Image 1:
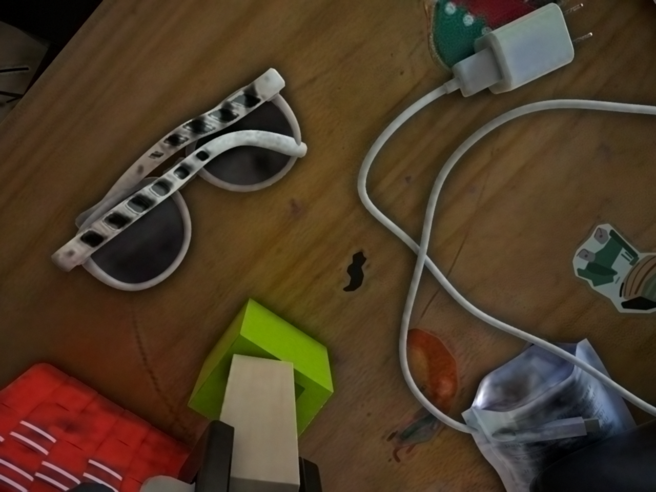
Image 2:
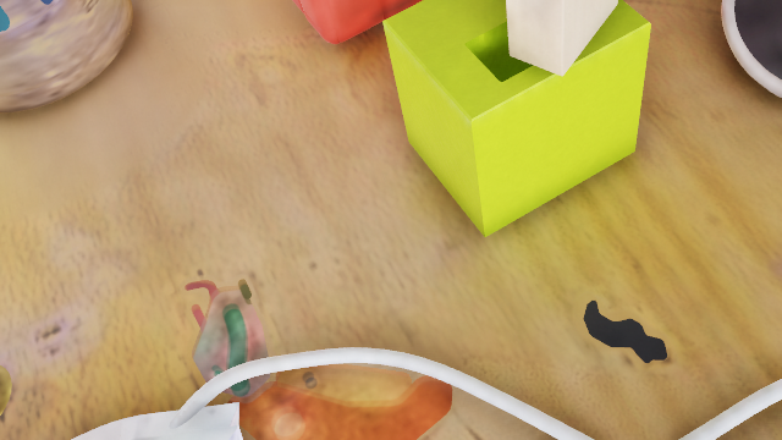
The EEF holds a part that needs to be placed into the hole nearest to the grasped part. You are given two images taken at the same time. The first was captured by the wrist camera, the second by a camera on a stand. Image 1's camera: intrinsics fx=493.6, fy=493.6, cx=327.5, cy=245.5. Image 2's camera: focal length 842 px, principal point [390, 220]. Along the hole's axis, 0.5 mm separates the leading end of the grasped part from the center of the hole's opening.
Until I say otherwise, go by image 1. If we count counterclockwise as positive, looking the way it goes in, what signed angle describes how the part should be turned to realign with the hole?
-24°

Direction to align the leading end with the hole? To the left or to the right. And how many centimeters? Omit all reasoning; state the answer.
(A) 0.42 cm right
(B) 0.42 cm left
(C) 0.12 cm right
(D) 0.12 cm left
A

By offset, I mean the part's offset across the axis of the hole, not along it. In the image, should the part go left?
No

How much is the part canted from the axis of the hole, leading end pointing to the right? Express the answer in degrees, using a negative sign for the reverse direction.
-1

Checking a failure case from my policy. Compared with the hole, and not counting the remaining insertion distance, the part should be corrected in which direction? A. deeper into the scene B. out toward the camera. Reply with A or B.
A

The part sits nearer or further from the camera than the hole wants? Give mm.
Nearer, 6.0 mm.
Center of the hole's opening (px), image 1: [269, 386]
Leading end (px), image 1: [260, 372]
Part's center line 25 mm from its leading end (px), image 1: [258, 404]
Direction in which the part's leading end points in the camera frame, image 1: [-0.09, -0.21, 0.97]
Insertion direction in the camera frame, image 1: [-0.07, -0.22, 0.97]
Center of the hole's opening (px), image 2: [531, 36]
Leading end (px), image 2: [563, 30]
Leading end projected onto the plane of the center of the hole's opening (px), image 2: [563, 31]
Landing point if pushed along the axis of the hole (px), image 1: [260, 372]

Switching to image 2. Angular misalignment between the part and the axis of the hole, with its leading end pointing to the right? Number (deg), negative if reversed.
0

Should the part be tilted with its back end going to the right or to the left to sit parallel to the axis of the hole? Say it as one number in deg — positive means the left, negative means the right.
0

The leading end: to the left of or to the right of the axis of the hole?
Right
